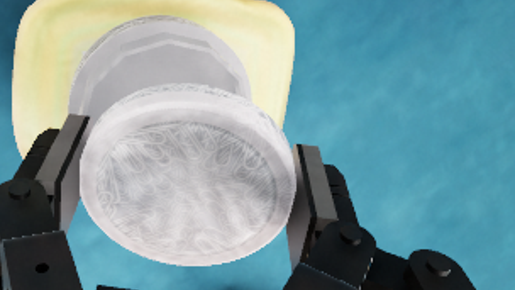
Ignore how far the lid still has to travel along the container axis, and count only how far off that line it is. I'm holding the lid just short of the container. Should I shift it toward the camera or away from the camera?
I should shift it toward the camera.
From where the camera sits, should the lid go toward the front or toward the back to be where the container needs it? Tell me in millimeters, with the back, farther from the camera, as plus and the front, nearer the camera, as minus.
-8 mm
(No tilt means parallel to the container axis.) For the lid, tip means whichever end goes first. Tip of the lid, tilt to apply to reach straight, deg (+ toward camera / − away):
-5°
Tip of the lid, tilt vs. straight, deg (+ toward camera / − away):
5°
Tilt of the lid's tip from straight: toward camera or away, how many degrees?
Toward, 5°
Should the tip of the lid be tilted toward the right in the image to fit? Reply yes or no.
no
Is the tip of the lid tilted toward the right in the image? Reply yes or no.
yes
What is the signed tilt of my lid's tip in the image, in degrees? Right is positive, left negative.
19°
